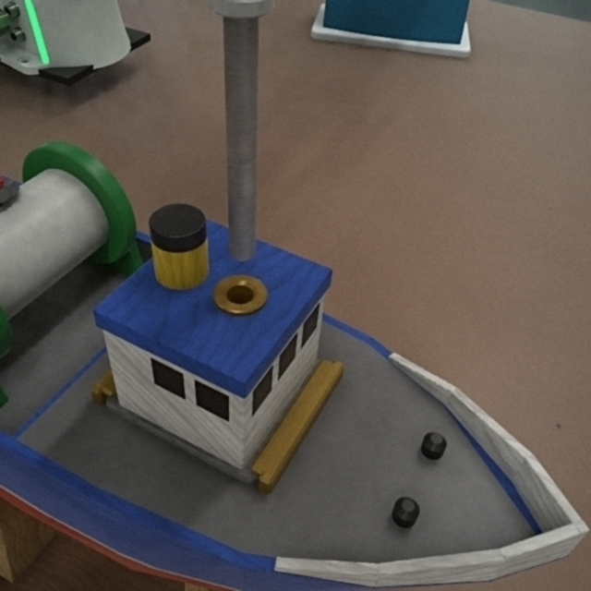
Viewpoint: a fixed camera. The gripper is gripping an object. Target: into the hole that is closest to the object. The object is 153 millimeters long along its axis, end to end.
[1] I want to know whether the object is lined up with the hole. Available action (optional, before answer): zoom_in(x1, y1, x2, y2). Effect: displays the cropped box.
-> zoom_in(160, 140, 320, 300)
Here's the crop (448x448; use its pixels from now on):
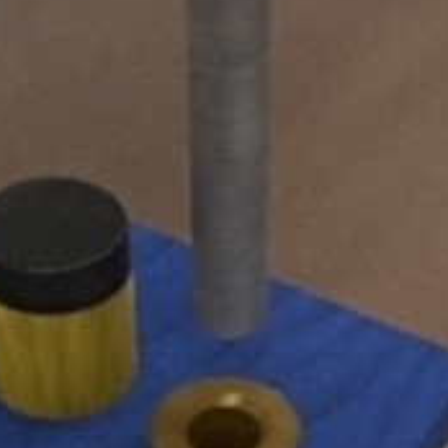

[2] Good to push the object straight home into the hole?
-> Not yet. Shift the object 0.07 cm left and 0.47 cm closer to the camera. Then guide it straight in.

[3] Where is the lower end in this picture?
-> [231, 326]

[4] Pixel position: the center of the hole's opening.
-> [224, 426]

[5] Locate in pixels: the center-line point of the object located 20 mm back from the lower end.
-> [230, 172]

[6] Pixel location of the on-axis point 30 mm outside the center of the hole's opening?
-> [225, 205]

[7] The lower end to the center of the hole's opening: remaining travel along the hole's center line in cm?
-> 1.05 cm

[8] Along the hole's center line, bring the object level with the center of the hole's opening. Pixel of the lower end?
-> [230, 397]

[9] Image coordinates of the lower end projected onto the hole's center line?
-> [224, 354]

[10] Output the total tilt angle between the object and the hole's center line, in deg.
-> 1
